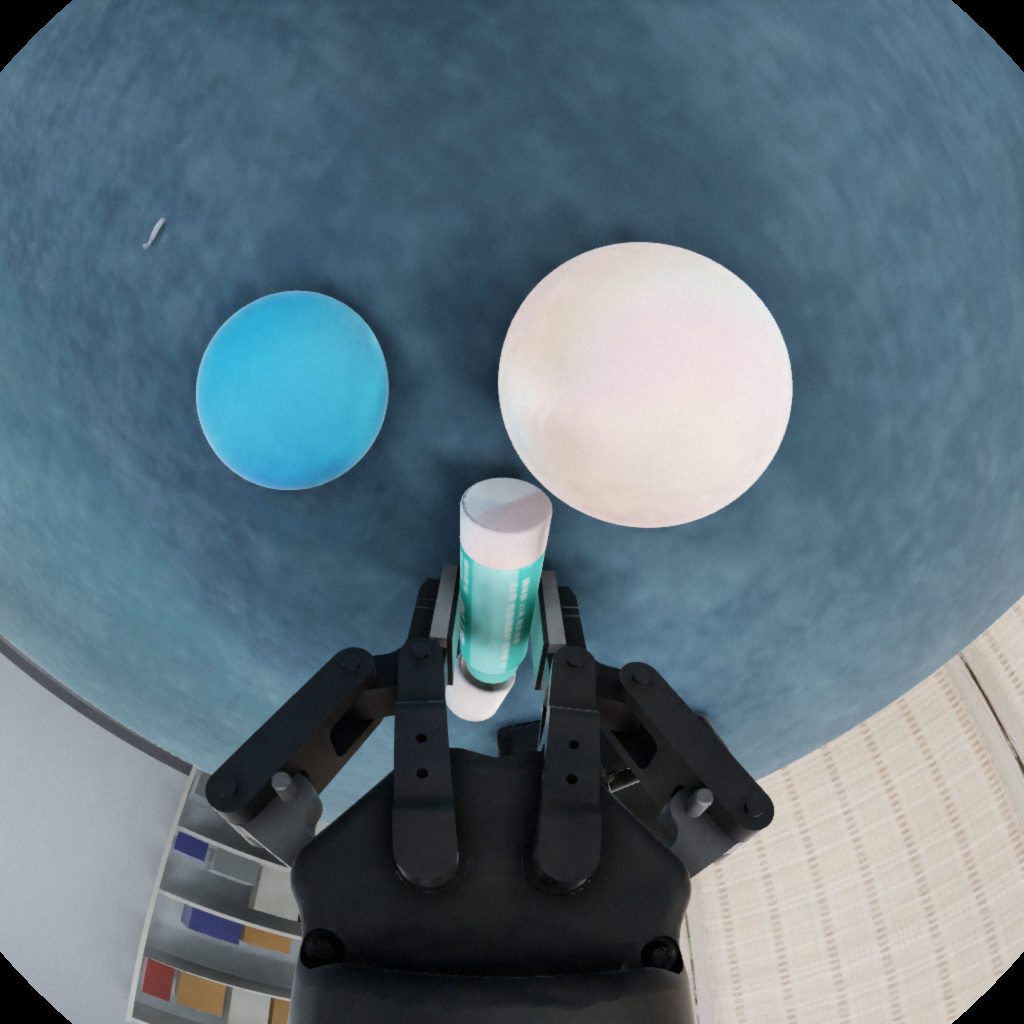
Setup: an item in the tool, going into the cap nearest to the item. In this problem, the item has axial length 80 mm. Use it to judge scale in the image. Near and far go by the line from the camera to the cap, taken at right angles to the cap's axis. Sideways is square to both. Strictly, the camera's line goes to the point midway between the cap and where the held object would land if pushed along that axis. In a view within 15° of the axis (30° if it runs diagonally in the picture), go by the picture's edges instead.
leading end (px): (492, 661)
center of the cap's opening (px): (486, 668)
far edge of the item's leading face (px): (501, 641)
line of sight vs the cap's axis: 38°
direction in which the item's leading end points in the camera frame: [-0.08, 0.78, 0.63]
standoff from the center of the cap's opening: 0.9 cm
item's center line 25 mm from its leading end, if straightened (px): (512, 622)
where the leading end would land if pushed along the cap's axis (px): (485, 672)
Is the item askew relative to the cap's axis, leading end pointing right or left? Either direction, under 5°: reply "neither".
right
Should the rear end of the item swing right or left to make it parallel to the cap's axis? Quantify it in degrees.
12° right
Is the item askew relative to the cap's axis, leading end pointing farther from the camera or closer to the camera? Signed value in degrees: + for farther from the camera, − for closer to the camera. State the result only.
8
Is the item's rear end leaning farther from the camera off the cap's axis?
no
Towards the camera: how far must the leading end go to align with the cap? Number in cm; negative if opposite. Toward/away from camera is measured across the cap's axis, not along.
-0.2
